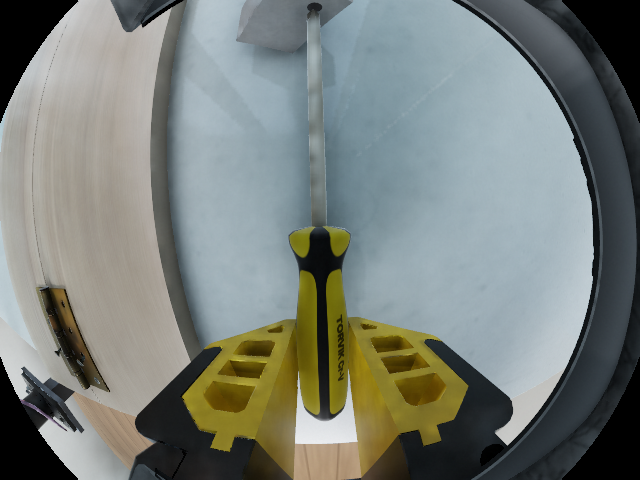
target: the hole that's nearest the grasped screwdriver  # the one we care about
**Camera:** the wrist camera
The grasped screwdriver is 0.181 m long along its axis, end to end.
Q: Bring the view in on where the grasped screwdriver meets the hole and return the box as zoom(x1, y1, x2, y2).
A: zoom(260, 0, 360, 100)
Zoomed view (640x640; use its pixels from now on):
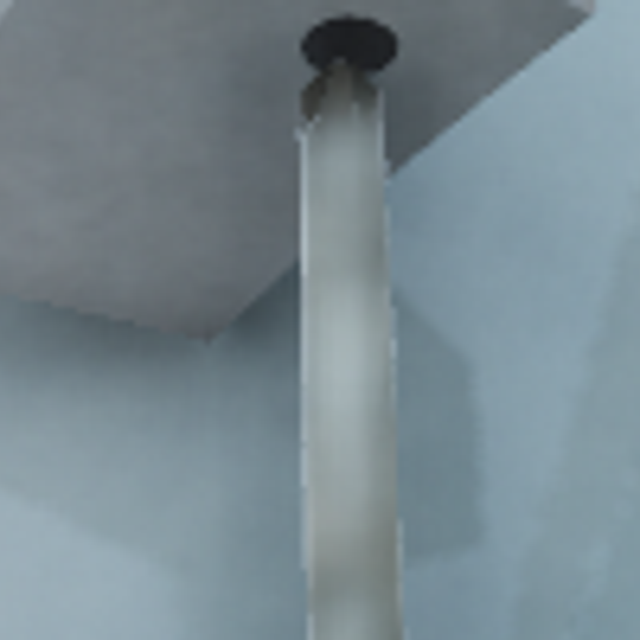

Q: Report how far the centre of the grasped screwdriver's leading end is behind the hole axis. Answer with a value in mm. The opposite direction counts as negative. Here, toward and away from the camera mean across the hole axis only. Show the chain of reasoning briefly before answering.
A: Leading end at (340, 66), hole at (349, 46)
Gap along the axis ≈ 2.0 mm
Pushed straight in, it lands at (339, 48)
Its miss has a component of 1.6 px away from the viewer
Scale that way ≈ 9.61 px/mm
Offset = 1.6 / 9.61 = 0.2 mm
=> 0.2

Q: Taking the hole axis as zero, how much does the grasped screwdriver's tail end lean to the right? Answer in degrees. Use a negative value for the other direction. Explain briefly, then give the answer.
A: Leading end at (340, 66)
30 mm back along its center line: (347, 399)
If it were straight, that would be at (347, 399)
The difference has a component of 0.4 px to the right
At about 17.62 px/mm, that's 0.4 / 17.62 = 0.0 mm
Its tail end leans asin(0.0 / 30) = 0° that way
=> 0
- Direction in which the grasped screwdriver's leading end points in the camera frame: [-0.03, -0.99, -0.16]
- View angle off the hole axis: 43 deg
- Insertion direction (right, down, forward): [-0.02, -0.99, -0.16]
